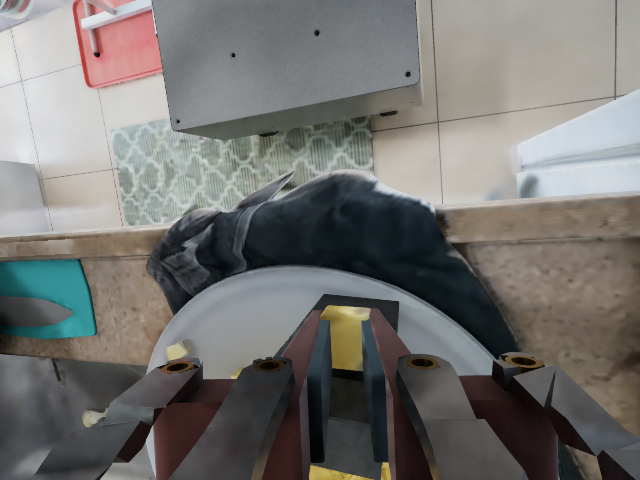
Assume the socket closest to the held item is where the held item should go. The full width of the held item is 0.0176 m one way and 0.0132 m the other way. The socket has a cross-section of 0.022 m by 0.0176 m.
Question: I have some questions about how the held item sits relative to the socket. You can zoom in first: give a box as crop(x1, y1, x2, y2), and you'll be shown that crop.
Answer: crop(260, 280, 440, 460)
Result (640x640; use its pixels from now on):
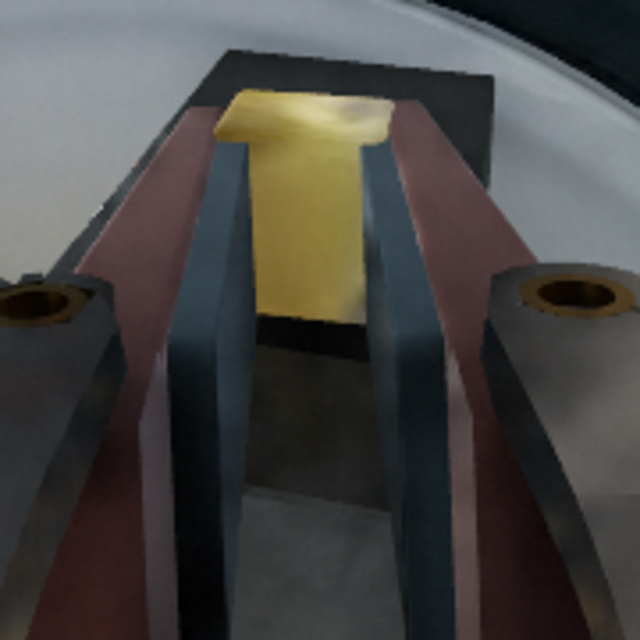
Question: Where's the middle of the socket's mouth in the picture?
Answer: (307, 309)
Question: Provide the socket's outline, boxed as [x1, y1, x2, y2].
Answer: [195, 259, 411, 367]
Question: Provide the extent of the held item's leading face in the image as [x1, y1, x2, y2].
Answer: [211, 254, 396, 331]
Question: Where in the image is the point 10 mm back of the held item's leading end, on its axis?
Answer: (306, 200)
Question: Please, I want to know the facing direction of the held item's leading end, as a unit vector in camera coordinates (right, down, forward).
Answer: [0.02, 0.99, 0.14]
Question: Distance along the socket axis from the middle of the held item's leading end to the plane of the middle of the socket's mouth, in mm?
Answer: 8.5 mm
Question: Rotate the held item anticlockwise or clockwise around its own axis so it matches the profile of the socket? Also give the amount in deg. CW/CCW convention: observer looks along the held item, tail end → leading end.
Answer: 2° clockwise
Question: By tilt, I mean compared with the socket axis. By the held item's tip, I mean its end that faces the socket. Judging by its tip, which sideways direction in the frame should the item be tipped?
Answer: Left
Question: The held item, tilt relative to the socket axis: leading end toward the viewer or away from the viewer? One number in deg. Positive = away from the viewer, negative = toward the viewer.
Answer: -1
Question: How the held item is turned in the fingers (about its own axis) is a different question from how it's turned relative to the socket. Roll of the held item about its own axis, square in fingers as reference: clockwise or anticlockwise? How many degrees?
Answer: 10° clockwise
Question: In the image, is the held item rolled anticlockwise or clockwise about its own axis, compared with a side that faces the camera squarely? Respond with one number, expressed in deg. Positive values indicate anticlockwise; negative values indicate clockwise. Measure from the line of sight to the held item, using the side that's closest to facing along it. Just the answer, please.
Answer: -9
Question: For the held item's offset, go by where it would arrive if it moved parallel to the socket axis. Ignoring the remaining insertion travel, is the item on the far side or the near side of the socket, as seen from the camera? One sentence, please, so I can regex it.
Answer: It is on the near side.
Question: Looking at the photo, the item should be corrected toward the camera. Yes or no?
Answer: No
